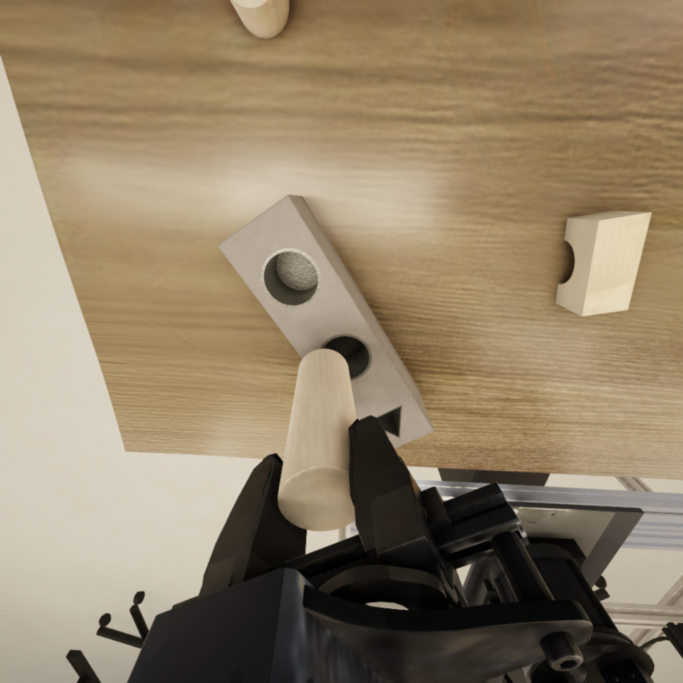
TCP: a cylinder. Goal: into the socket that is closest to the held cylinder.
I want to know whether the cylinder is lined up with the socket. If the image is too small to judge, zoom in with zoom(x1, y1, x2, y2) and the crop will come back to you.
zoom(160, 240, 450, 530)
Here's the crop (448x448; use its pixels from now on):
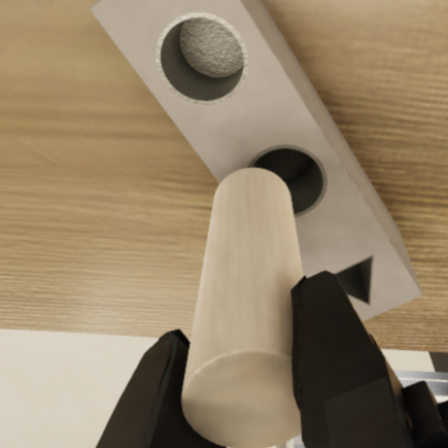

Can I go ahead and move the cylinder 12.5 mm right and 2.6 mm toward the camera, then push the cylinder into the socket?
No. Tilt the cylinder's back end 4° left, pivoting on its leading end. Then make that move, and guide it straight in.
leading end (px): [252, 201]
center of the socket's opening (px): [285, 182]
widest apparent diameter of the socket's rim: 75 px
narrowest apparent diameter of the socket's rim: 66 px
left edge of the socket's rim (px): [248, 179]
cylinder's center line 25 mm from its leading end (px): [253, 237]
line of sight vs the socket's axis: 28°
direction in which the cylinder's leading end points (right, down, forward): [-0.06, -0.39, 0.92]
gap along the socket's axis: 13.0 mm
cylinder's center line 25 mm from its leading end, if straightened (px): [247, 239]
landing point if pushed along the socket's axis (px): [254, 185]
